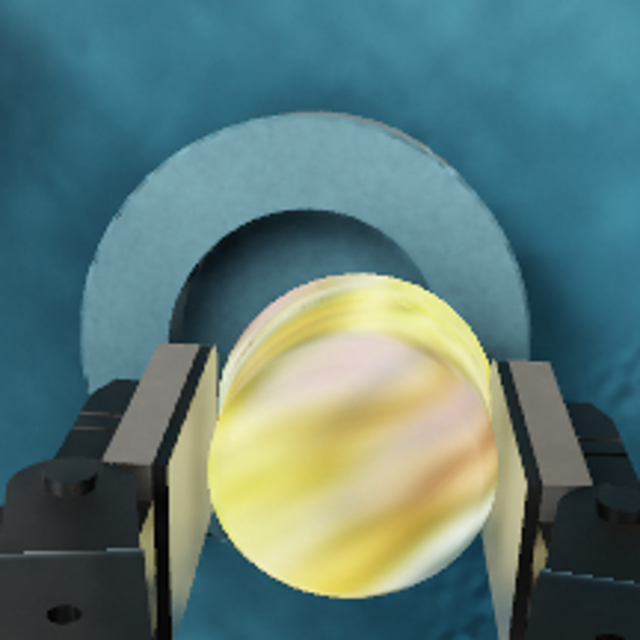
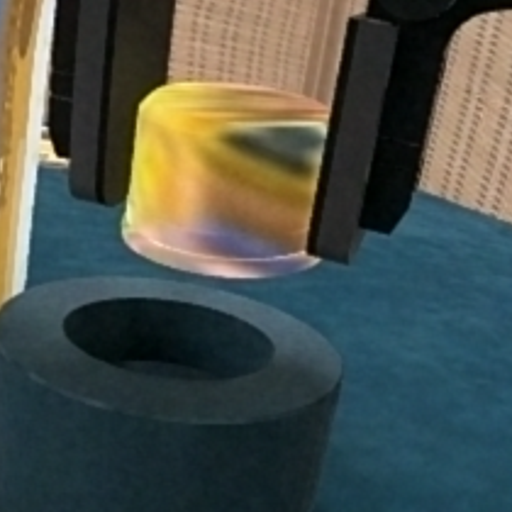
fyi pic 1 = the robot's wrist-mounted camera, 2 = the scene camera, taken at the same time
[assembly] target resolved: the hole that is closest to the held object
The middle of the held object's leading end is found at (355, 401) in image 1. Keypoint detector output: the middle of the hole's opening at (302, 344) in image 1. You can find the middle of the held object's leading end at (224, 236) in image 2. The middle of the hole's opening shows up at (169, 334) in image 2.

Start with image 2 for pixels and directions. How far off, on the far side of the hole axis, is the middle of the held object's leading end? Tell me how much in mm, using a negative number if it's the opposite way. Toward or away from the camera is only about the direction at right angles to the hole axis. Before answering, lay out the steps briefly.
Leading end at (224, 236), hole at (169, 334)
Gap along the axis ≈ 21.4 mm
Pushed straight in, it lands at (205, 350)
Its miss has a component of 10.6 px nearer to the camera
Scale that way ≈ 2.06 px/mm
Offset = 10.6 / 2.06 = 5.1 mm
Answer: -5.1
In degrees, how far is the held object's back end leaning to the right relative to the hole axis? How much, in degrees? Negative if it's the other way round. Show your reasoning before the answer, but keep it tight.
Leading end at (224, 236)
20 mm back along its center line: (238, 123)
If it were straight, that would be at (244, 121)
The difference has a component of 6.0 px to the left
At about 6.08 px/mm, that's 6.0 / 6.08 = 1.0 mm
Its back end leans asin(1.0 / 20) = 3° that way, so its leading end points to the right
Answer: -3
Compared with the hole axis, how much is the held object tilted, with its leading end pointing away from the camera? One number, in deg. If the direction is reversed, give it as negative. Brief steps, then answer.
If it were straight, the held object would be seen about 76° from end-on
It's seen about 67° from end-on
Its back end leans 76 - 67 = 9° nearer to the camera, so its leading end points further from the camera
Answer: 9
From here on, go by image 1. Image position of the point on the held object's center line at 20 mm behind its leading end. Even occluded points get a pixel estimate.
(350, 468)
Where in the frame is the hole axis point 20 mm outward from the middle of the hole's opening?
(293, 374)
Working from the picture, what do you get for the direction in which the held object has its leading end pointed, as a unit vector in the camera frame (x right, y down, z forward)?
[0.04, -0.36, 0.93]
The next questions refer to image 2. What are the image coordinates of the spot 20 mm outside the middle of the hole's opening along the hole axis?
(185, 230)
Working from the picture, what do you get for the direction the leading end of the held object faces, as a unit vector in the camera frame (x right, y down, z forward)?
[-0.15, 0.90, 0.40]
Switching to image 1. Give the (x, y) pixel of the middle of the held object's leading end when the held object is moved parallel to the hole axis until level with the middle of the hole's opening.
(358, 366)
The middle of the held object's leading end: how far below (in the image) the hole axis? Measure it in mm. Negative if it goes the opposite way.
3.2
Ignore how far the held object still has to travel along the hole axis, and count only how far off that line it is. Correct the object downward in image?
No
